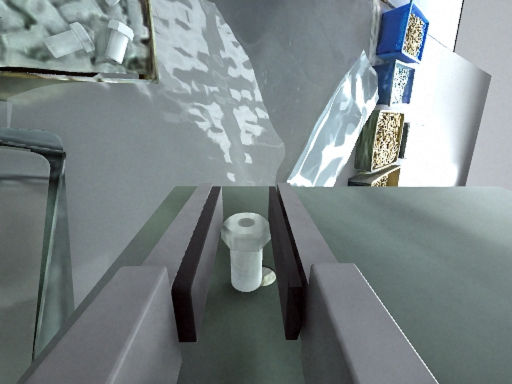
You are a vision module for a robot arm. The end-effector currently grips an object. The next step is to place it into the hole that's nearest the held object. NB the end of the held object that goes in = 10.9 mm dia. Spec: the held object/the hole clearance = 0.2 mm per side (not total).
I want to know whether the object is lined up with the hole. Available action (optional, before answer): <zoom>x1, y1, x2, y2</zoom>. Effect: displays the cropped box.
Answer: <zoom>190, 180, 320, 310</zoom>
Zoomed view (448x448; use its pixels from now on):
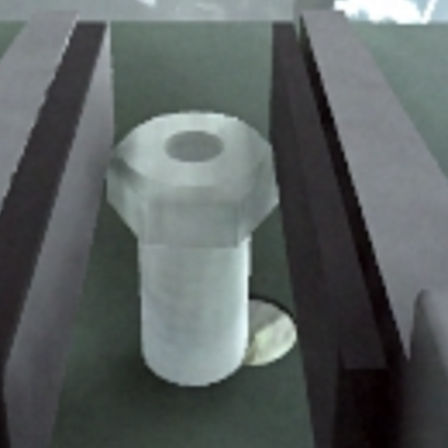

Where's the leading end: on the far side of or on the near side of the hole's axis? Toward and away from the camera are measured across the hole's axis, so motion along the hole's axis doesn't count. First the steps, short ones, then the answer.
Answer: Leading end at (194, 350), hole at (247, 327)
Gap along the axis ≈ 1.9 mm
Pushed straight in, it lands at (194, 363)
Its miss has a component of 35.4 px to the near side
Scale that way ≈ 6.65 px/mm
Offset = 35.4 / 6.65 = 5.3 mm
Final answer: near side

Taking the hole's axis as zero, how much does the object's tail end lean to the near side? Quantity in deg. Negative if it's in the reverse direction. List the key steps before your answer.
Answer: If it were straight, the object would be seen about 46° from end-on
It's seen about 46° from end-on
Its tail end leans 46 - 46 = 0°
Final answer: 0

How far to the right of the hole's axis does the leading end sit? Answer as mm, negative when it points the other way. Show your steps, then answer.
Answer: Leading end at (194, 350), hole at (247, 327)
Gap along the axis ≈ 1.9 mm
Pushed straight in, it lands at (194, 363)
Its miss has a component of 52.2 px left
Scale that way ≈ 9.08 px/mm
Offset = 52.2 / 9.08 = 5.7 mm
Final answer: -5.7
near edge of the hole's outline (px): (248, 365)
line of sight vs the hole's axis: 48 degrees
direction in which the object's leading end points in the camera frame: [-0.01, 0.92, 0.40]
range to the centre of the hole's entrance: 10.0 cm
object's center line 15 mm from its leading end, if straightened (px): (192, 233)
